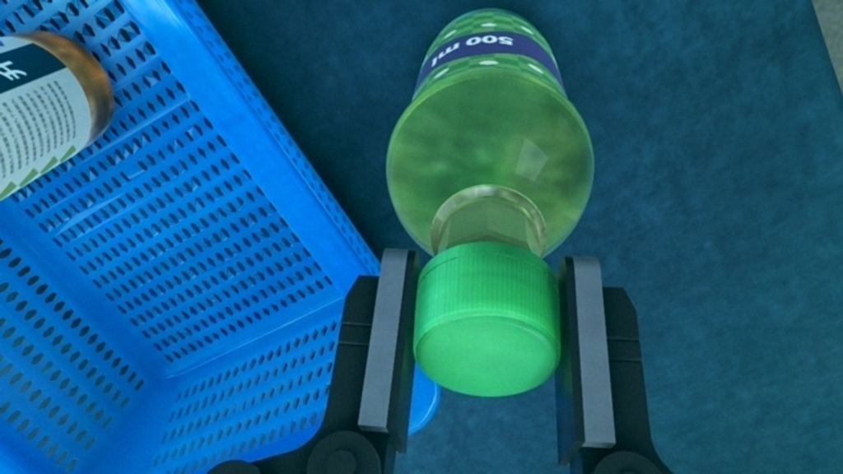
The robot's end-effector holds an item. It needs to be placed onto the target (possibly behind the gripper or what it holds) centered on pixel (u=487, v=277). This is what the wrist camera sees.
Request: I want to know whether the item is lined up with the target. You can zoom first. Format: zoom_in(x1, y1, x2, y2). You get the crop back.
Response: zoom_in(360, 190, 610, 440)
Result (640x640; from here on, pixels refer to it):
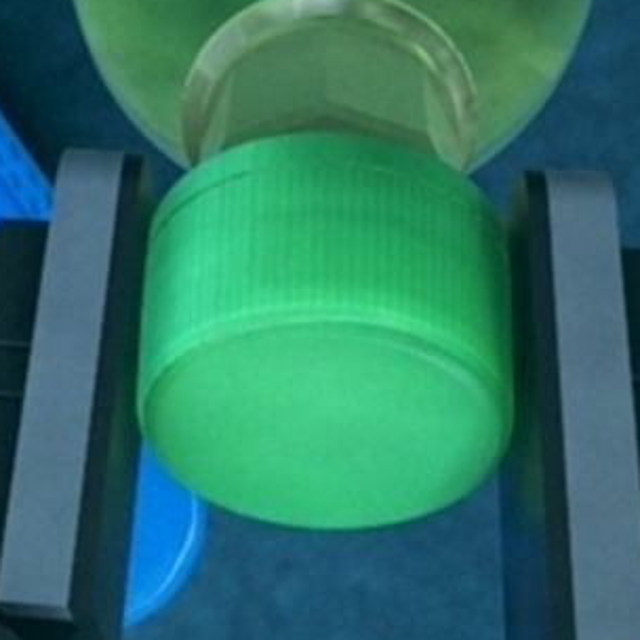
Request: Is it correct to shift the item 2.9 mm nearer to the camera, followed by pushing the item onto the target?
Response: Not yet. That move goes the wrong way. Swing the item's tail end 15 degrees nearer to the camera, pivoting on its leading end. Shift the item 2.9 mm further from the camera. Then guide it straight on.
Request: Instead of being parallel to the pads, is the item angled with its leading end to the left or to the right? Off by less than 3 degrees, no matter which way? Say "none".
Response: none
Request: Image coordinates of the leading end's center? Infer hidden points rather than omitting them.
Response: (325, 255)
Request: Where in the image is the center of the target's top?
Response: (326, 223)
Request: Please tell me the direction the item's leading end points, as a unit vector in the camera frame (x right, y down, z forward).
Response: [0.09, -0.70, 0.71]
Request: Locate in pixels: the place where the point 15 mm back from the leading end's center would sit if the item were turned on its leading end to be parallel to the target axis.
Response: (325, 364)
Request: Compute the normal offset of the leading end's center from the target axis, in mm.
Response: 2.9 mm
